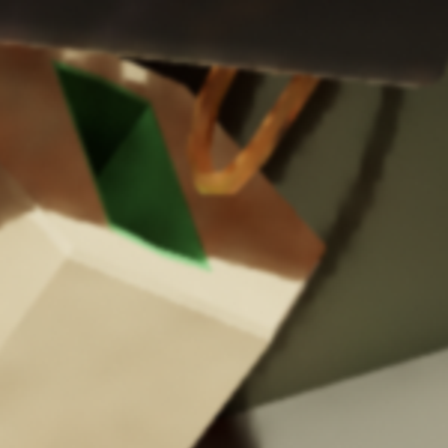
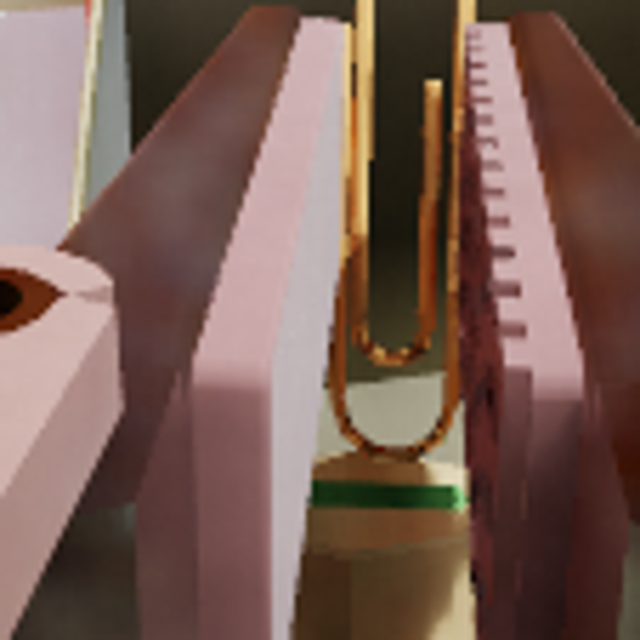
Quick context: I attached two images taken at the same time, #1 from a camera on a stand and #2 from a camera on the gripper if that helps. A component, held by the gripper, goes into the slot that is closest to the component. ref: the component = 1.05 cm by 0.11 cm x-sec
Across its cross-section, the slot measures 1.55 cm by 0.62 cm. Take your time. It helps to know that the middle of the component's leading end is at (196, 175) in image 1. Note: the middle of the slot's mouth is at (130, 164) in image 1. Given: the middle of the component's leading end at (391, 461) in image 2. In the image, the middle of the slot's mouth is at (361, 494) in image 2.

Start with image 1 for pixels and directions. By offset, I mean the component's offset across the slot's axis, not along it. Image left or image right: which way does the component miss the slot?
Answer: Image right
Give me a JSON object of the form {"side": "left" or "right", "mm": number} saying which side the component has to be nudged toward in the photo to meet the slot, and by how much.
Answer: {"side": "left", "mm": 3.2}
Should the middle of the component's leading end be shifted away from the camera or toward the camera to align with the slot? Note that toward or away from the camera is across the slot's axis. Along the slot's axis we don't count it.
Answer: away
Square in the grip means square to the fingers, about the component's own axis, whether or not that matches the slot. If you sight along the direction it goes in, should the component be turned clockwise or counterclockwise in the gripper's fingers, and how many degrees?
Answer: Counterclockwise, 5 degrees
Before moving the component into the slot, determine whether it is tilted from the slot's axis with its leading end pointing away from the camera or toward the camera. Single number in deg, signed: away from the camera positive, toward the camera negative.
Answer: 2
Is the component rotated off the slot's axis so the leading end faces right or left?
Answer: right
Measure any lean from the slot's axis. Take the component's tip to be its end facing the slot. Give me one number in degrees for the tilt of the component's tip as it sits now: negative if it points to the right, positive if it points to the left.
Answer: -3°
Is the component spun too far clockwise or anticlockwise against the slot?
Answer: clockwise
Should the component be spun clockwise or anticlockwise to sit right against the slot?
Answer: anticlockwise
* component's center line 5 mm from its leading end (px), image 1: (242, 105)
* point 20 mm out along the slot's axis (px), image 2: (365, 243)
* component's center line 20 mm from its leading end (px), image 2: (398, 216)
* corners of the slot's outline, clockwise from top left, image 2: (268, 479), (458, 486), (459, 510), (259, 503)
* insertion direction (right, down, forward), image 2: [-0.01, 0.99, 0.13]
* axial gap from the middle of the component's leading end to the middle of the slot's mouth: 2.1 mm
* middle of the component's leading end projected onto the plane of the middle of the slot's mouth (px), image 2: (391, 486)
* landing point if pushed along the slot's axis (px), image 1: (175, 204)
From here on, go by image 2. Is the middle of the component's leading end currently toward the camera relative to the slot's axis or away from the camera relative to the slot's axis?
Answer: away
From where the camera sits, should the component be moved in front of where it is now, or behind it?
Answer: in front
